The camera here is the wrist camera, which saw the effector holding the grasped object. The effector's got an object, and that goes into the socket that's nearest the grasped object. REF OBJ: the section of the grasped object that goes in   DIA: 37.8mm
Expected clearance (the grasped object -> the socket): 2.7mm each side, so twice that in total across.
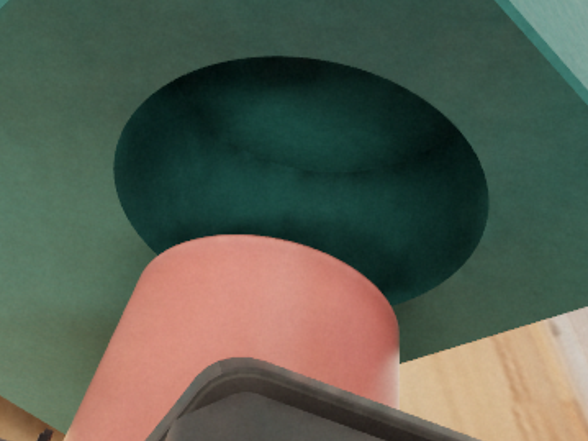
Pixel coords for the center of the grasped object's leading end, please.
(263, 317)
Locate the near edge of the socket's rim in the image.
(322, 60)
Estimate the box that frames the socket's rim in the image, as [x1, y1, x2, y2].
[114, 57, 489, 314]
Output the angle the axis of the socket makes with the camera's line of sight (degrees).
48.3
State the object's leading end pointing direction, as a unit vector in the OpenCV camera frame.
[0.27, -0.80, 0.54]
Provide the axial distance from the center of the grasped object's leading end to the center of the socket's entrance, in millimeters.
7.4
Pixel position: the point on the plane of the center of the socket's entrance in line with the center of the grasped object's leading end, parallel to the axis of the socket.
(273, 272)
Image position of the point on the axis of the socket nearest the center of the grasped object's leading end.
(280, 253)
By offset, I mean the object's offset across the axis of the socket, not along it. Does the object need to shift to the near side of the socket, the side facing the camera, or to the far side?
near
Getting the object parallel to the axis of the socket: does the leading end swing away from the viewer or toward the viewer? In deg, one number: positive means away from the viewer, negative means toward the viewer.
0.3
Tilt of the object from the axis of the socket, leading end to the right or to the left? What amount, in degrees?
0.4° right
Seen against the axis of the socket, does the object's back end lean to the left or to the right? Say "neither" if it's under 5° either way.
neither
